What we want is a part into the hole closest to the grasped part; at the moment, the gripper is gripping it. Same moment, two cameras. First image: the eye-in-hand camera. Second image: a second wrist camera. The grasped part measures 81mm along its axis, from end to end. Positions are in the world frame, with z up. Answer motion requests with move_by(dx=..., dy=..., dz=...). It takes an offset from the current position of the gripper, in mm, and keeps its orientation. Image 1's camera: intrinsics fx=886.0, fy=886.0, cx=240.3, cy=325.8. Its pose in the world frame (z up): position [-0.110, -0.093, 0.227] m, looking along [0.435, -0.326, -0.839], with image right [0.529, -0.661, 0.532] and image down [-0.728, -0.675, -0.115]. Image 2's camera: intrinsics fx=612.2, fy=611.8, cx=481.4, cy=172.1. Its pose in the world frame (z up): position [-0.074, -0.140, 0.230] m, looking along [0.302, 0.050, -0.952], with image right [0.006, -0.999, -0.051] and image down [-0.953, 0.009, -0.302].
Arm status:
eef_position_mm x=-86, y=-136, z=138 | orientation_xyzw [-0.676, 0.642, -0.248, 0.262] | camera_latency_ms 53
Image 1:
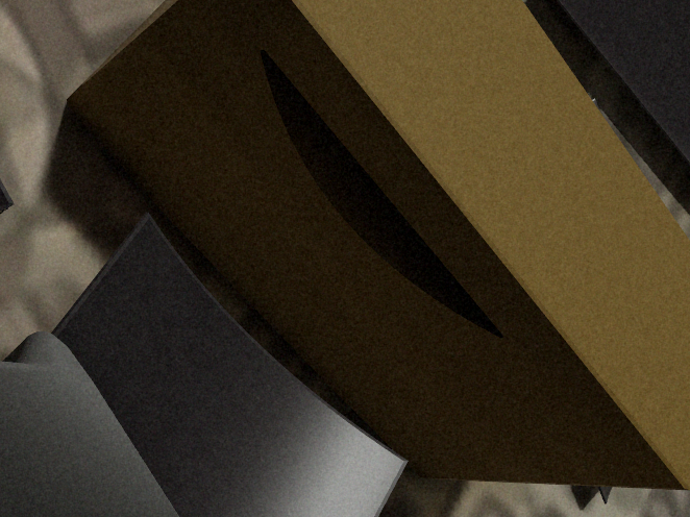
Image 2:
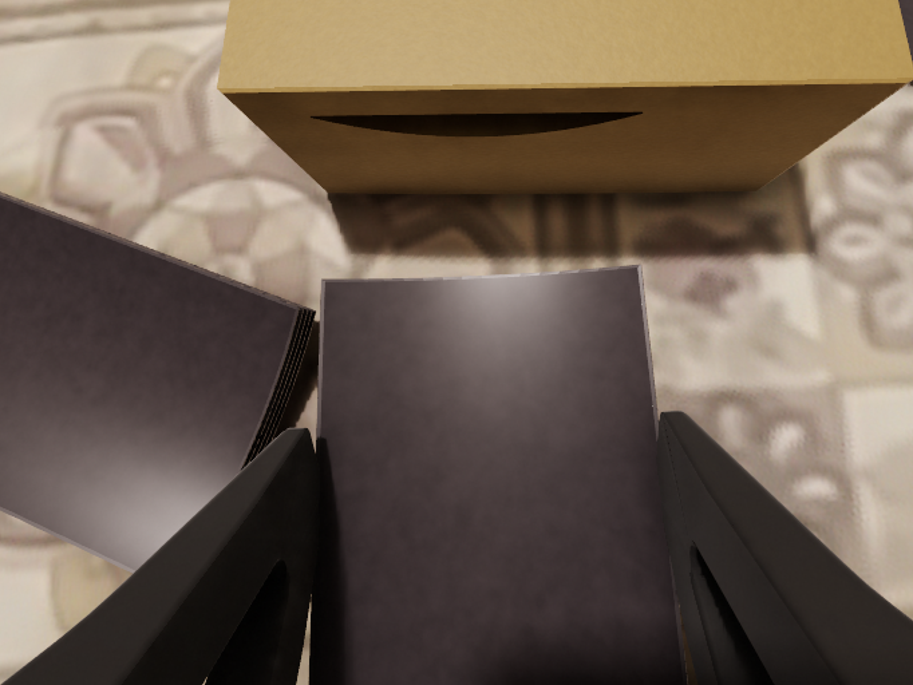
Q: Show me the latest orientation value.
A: [-0.676, 0.642, -0.248, 0.262]

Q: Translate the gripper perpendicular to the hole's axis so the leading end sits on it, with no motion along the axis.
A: move_by(dx=0, dy=1, dz=2)
